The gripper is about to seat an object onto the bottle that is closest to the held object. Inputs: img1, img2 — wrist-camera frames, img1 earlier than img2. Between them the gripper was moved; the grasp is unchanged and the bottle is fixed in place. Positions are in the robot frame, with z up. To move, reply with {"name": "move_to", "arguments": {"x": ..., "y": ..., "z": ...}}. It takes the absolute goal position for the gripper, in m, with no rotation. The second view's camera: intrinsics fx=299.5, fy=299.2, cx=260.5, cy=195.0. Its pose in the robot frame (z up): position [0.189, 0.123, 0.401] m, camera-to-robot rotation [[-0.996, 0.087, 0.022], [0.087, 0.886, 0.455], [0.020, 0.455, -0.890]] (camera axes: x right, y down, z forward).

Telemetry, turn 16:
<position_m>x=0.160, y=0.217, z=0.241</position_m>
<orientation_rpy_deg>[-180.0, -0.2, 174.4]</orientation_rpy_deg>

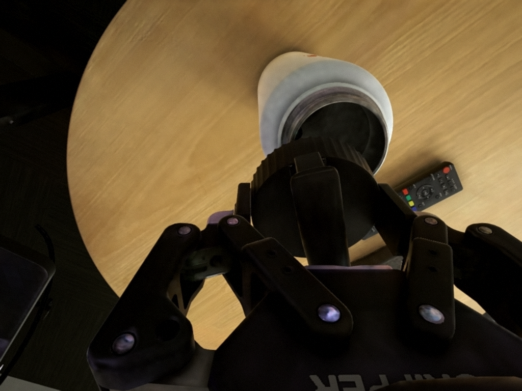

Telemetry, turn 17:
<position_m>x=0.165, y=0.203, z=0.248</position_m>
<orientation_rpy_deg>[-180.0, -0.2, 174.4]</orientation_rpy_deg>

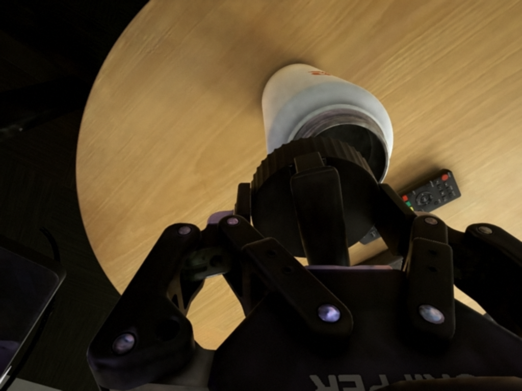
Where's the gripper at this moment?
x=0.165, y=0.203, z=0.248
